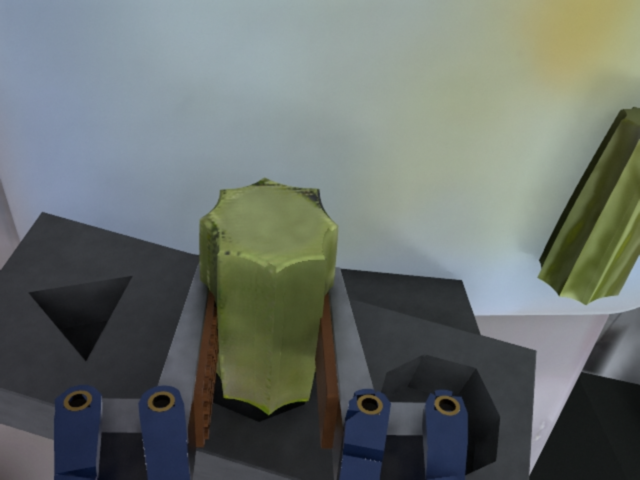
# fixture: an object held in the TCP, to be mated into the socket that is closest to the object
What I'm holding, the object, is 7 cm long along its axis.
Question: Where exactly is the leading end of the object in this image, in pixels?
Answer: (267, 366)

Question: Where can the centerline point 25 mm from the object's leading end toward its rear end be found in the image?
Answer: (269, 322)

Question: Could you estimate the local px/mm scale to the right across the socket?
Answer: 2.8

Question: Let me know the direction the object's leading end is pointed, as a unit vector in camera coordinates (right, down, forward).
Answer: [-0.08, 0.72, 0.69]

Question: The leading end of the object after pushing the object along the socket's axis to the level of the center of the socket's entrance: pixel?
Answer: (266, 370)

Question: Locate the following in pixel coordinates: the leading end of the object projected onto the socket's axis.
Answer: (258, 355)

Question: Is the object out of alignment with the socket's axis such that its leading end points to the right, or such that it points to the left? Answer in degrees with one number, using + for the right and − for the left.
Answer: +1

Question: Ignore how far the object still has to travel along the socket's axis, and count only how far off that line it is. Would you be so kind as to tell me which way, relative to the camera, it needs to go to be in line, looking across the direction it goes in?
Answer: Away from the camera

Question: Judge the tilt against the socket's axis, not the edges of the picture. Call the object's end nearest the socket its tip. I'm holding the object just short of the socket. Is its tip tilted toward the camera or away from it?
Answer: Toward the camera.

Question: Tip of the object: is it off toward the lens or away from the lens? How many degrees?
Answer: Toward the lens, 9°
